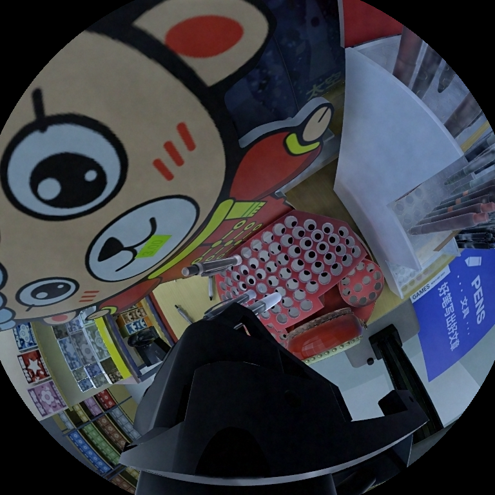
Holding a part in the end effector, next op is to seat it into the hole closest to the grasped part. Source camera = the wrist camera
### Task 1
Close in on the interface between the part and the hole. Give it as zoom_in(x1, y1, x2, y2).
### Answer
zoom_in(230, 250, 330, 350)
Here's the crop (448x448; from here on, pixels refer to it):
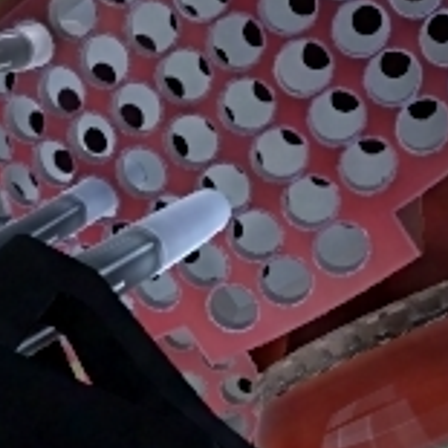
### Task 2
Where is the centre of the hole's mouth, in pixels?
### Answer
(223, 188)
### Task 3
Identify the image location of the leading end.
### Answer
(225, 200)
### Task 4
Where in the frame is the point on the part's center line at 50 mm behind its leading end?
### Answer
(152, 244)
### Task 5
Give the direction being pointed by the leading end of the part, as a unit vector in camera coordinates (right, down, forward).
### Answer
[0.44, 0.06, 0.89]
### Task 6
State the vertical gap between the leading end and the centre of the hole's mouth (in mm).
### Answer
2.6 mm
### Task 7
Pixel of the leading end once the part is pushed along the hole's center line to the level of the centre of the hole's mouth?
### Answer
(228, 197)
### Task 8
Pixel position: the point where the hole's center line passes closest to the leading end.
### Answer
(221, 191)
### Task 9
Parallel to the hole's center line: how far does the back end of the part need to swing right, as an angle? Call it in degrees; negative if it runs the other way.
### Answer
5
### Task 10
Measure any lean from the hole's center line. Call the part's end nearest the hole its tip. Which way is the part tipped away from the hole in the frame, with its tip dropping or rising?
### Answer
dropping
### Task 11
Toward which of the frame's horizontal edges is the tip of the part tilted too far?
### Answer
Toward the bottom edge
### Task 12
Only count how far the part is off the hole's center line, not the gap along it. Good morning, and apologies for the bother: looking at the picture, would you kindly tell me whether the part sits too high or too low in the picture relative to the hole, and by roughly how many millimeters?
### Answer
Too low, by 2.2 mm
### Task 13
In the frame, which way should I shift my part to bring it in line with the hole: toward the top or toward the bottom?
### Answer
top
